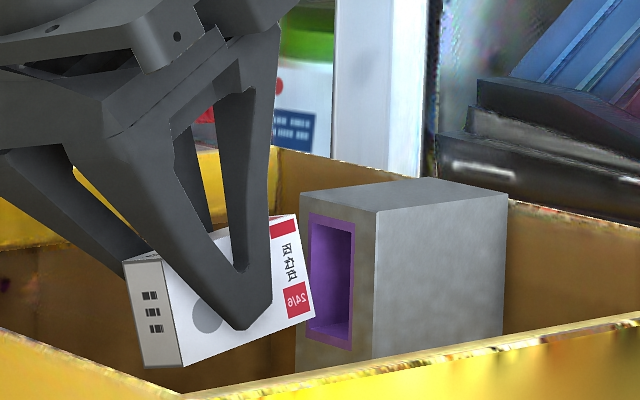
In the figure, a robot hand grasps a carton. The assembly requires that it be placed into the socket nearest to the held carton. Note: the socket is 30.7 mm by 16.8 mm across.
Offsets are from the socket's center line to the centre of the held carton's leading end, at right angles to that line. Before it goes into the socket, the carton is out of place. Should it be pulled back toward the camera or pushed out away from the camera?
Pushed out
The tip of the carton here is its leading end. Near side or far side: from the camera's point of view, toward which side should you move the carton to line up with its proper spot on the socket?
Far side
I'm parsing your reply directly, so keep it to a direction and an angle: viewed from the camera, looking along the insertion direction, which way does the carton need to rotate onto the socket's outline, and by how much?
clockwise 12.1°
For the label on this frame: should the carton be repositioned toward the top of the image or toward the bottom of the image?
Bottom
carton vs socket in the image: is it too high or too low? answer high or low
high
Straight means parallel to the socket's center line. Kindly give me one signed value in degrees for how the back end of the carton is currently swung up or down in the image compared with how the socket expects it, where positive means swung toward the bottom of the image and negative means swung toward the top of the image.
+7.4°
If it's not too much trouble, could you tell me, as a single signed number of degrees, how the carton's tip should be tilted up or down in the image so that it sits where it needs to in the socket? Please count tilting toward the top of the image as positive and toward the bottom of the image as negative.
-7.4°
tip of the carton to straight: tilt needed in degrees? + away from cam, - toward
-8.5°
